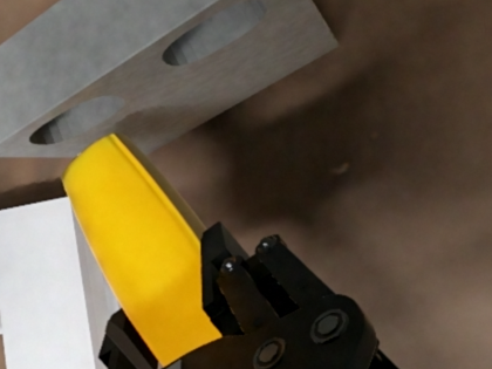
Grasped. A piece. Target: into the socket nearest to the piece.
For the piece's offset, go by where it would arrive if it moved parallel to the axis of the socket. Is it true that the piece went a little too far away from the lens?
Yes

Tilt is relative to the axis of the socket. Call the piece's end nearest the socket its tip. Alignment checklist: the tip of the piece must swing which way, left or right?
right

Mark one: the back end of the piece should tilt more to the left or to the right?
left

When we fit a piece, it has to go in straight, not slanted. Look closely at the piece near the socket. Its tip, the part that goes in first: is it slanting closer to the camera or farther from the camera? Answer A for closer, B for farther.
B
